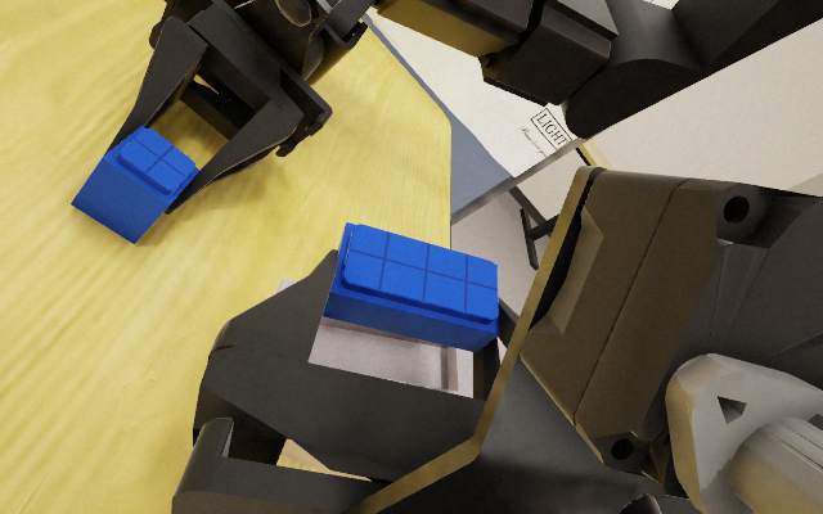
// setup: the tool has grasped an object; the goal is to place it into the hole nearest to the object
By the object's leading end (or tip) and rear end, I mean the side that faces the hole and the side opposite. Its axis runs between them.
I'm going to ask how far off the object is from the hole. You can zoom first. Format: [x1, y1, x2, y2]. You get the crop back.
[260, 160, 570, 470]
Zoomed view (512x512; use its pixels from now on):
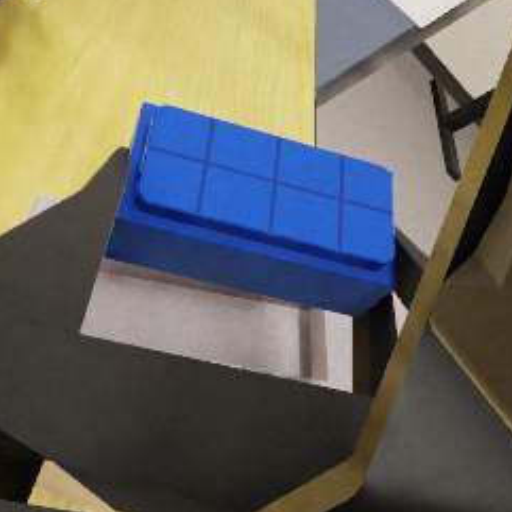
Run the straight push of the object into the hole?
Not yet. Tilt the object's rear end 9° to the left and 15° away from the viewer, pivoting on its leading end. Move the object 2 mm to the left and 6 mm away from the viewer. Then slide it straight in.
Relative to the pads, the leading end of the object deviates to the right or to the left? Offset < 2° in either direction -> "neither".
neither
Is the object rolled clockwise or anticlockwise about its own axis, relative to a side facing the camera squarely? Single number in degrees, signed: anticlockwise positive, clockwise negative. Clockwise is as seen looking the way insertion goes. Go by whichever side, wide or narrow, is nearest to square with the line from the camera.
23
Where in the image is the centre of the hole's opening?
(210, 306)
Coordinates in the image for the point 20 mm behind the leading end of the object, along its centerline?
(269, 190)
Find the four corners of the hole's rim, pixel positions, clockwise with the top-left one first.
(103, 238), (322, 281), (328, 382), (75, 337)
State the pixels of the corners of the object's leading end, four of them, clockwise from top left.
(128, 146), (360, 208), (359, 318), (100, 257)
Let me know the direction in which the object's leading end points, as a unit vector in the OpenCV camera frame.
[-0.32, 0.53, 0.78]
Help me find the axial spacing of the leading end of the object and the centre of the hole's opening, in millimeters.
38 mm
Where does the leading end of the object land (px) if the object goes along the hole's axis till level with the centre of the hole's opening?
(211, 325)
